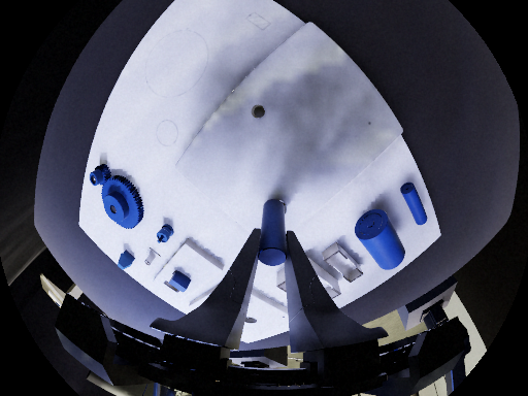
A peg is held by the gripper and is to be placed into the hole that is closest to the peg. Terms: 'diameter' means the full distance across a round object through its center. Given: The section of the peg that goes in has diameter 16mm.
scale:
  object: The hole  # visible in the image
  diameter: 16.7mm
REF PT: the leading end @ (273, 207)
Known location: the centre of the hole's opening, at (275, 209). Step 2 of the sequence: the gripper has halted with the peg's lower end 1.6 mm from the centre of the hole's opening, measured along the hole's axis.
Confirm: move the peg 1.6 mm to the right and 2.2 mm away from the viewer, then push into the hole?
Not yet. Tilt the peg's back end 6° toward the viewer, pivoting on its leading end. Then make that move, and push it straight in.
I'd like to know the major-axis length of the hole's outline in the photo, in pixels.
22 px
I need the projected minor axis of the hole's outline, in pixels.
19 px
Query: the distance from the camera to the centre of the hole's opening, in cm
14.4 cm
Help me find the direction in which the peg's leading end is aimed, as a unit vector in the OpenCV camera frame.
[0.06, -0.52, 0.85]
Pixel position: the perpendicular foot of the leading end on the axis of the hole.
(275, 210)
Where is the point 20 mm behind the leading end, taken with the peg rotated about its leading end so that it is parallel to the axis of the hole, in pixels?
(273, 221)
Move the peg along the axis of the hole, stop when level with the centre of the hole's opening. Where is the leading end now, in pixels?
(273, 206)
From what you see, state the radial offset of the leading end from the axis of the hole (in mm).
2.7 mm
